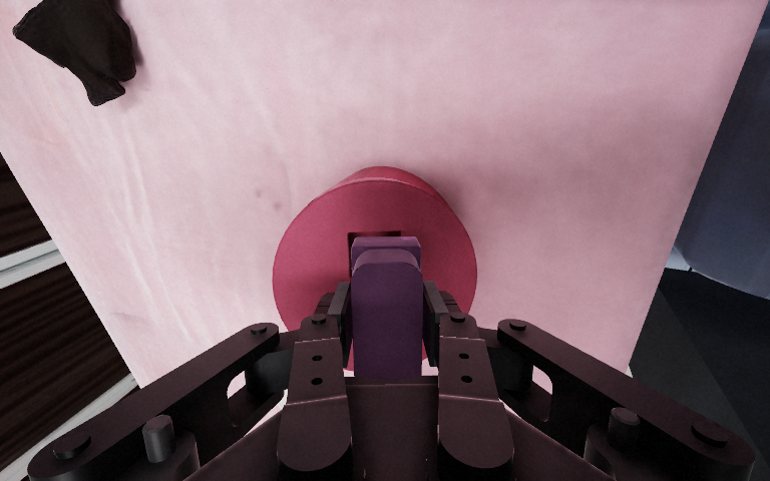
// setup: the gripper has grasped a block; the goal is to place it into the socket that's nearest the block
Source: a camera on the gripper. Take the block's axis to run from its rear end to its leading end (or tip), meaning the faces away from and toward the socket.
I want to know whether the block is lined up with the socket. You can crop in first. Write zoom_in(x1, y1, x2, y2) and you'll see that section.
zoom_in(290, 160, 510, 380)
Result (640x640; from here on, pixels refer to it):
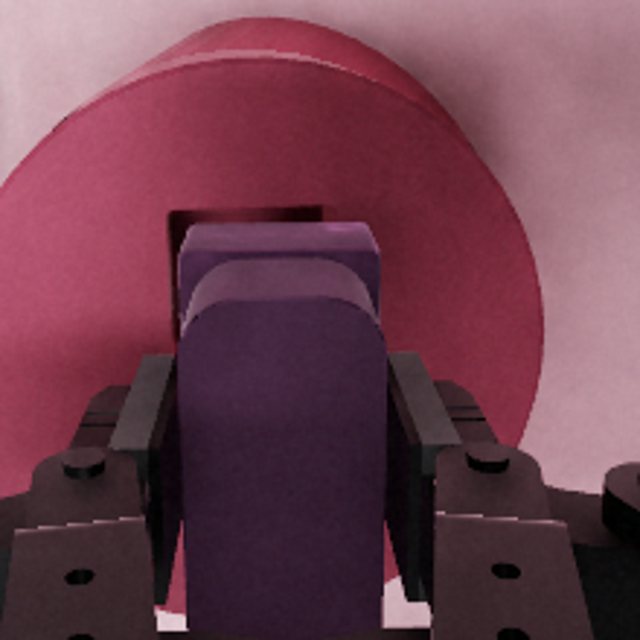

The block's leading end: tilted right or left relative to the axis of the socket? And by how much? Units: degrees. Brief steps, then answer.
Leading end at (280, 393)
30 mm back along its center line: (282, 473)
If it were straight, that would be at (299, 476)
The difference has a component of 16.0 px left
At about 6.73 px/mm, that's 16.0 / 6.73 = 2.4 mm
Its rear end leans asin(2.4 / 30) = 5° that way, so its leading end points right
=> right, 5 deg

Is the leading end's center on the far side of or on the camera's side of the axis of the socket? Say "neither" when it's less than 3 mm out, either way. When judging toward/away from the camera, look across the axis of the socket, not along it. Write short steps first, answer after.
Leading end at (280, 393), socket at (255, 361)
Gap along the axis ≈ 29.7 mm
Pushed straight in, it lands at (266, 336)
Its miss has a component of 22.0 px towards the camera
Scale that way ≈ 4.46 px/mm
Offset = 22.0 / 4.46 = 4.9 mm
=> camera's side

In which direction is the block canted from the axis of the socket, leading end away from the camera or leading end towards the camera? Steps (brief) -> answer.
Leading end at (280, 393)
30 mm back along its center line: (282, 473)
If it were straight, that would be at (299, 476)
The difference has a component of 6.4 px towards the camera
At about 6.09 px/mm, that's 6.4 / 6.09 = 1.1 mm
Its rear end leans asin(1.1 / 30) = 2° that way, so its leading end points away from the camera
=> away

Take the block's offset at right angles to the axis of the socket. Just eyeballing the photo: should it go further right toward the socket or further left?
It should go further left.

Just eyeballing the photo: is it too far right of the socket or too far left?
It's too far right.
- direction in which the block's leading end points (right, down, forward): [-0.01, -0.23, 0.97]
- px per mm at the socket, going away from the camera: 4.4
